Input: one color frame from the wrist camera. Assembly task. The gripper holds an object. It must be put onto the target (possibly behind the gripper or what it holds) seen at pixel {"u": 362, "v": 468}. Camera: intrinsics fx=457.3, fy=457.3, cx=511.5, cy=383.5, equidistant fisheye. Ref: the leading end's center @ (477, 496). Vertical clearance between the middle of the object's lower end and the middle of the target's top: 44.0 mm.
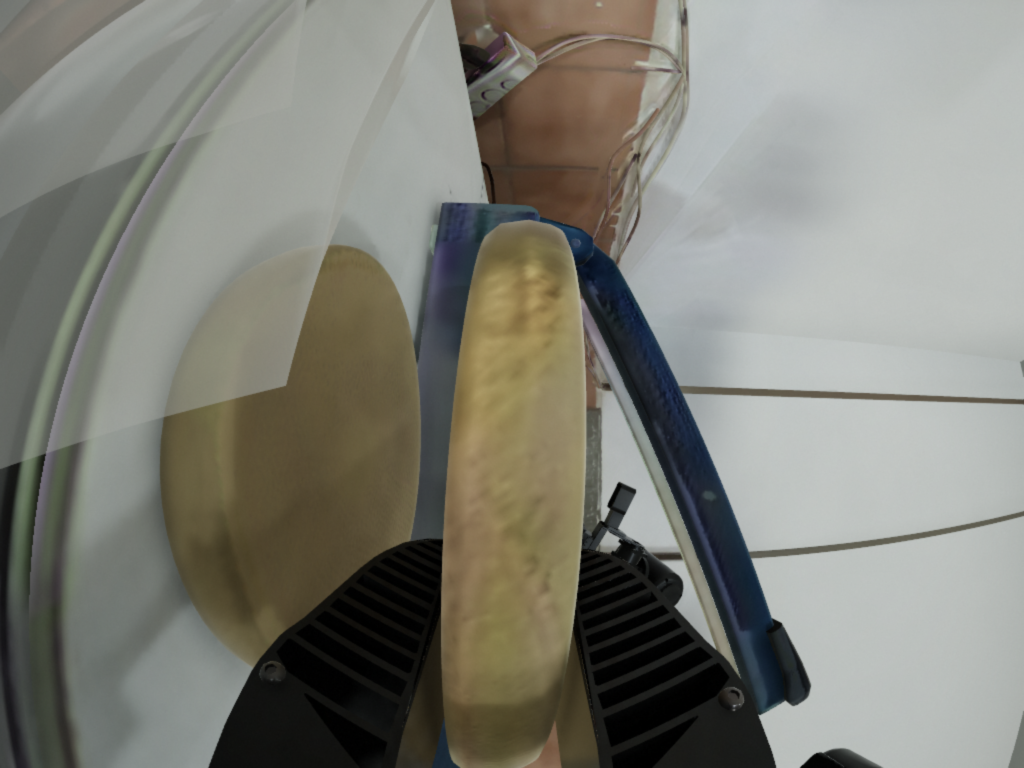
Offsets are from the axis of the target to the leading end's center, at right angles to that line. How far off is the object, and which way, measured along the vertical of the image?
5.4 mm toward the bottom
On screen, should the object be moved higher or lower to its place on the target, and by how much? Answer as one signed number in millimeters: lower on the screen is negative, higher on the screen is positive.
+5.4 mm
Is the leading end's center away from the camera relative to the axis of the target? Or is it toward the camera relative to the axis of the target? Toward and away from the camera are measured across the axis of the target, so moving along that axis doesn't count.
Toward
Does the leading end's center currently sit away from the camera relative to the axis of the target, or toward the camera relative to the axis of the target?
Toward
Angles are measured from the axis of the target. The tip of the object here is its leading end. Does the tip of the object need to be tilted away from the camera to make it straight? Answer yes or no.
yes
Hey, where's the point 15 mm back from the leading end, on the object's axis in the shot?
(532, 499)
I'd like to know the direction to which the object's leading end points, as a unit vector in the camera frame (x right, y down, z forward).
[-1.00, -0.06, 0.00]
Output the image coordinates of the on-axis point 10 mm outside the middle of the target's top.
(389, 471)
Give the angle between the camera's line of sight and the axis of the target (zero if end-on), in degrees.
66°
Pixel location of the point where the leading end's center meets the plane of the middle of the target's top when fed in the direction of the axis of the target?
(334, 482)
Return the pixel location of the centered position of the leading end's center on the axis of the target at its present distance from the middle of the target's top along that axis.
(489, 479)
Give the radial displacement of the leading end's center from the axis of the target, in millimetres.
21.1 mm
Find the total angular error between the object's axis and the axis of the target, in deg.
6°
